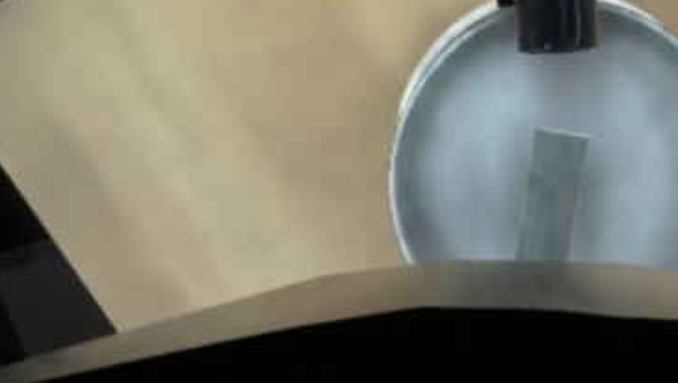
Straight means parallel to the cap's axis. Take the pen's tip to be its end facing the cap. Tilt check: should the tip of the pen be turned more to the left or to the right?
left
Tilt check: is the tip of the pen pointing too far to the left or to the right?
right
